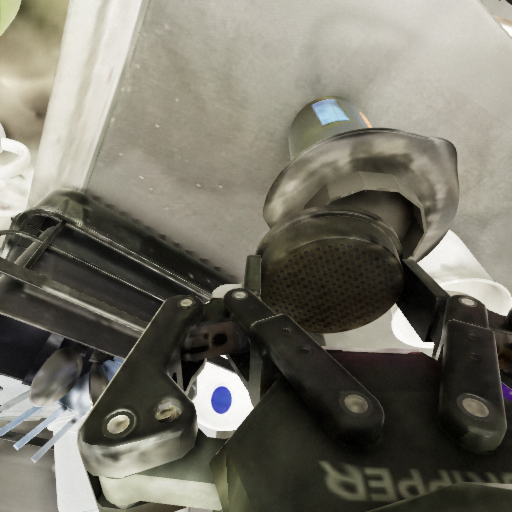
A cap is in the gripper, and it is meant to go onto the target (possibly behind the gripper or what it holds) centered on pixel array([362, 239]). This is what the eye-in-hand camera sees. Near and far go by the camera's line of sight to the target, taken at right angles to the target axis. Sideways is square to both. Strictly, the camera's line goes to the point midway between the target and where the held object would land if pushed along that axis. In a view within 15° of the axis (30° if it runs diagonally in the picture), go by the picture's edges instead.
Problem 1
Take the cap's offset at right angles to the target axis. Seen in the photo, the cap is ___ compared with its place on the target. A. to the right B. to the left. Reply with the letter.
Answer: B
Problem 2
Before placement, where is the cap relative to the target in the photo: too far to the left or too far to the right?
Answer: It's too far to the left.
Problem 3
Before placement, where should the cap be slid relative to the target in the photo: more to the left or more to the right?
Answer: It should be slid more to the right.
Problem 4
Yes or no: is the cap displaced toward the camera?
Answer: No
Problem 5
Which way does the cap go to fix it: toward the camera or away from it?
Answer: Toward the camera, 2 mm.
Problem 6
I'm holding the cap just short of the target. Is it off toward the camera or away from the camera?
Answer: It's off away from the camera.
